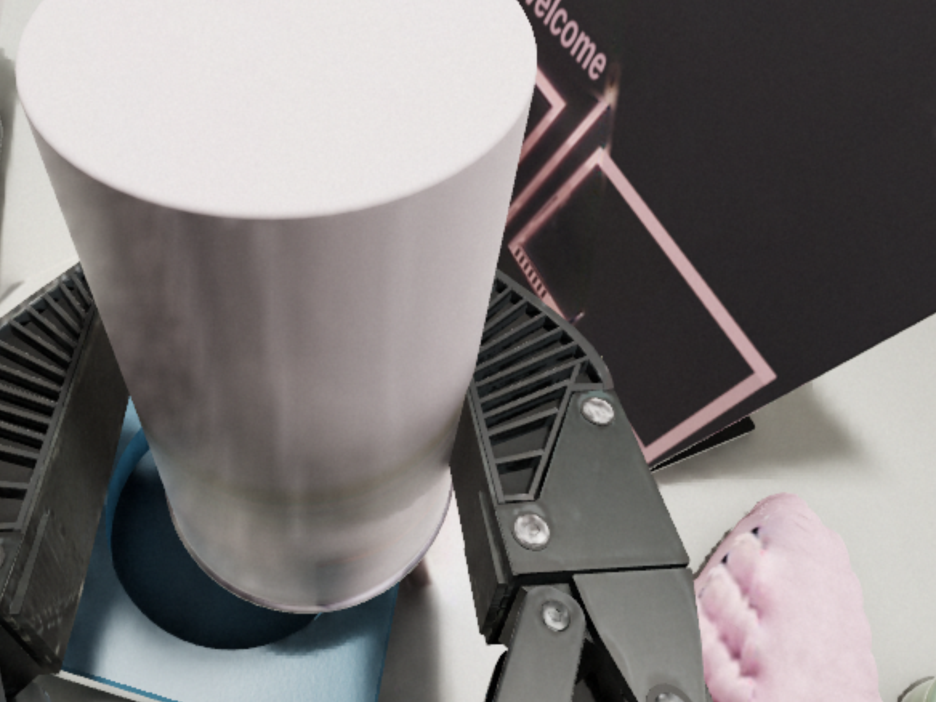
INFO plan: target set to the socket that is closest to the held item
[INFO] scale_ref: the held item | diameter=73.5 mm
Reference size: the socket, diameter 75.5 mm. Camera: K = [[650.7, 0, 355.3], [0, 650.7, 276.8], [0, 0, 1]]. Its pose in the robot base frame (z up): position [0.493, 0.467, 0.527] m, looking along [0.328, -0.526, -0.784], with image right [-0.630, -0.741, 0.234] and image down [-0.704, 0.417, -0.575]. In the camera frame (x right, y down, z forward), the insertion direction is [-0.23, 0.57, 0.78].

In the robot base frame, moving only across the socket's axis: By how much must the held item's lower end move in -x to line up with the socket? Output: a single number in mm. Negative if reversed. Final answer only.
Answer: -7.5

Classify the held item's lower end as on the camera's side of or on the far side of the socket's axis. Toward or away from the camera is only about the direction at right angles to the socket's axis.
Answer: Far side

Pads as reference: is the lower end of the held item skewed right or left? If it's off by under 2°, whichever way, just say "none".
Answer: none

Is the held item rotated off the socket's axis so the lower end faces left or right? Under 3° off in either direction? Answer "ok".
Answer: Right

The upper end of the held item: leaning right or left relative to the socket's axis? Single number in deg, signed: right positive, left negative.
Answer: -12

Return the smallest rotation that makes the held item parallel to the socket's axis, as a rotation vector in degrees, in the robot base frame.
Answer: [9, -8, 0]

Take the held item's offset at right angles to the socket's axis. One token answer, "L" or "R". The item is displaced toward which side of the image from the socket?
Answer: R

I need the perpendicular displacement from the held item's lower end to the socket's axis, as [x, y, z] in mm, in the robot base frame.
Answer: [7.5, 12.1, 0.0]

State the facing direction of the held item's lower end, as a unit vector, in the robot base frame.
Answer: [-0.15, -0.15, -0.98]

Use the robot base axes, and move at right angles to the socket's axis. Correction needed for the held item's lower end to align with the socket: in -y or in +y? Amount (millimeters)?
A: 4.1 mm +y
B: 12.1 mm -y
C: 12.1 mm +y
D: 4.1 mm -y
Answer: C
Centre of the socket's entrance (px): (240, 501)
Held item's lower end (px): (310, 453)
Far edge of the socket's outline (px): (287, 392)
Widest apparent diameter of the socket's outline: 268 px
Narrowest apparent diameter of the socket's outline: 256 px
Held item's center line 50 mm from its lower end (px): (302, 354)
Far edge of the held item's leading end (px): (353, 335)
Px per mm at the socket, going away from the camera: 3.5
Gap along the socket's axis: 36.3 mm
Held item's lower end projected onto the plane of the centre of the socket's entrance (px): (288, 497)
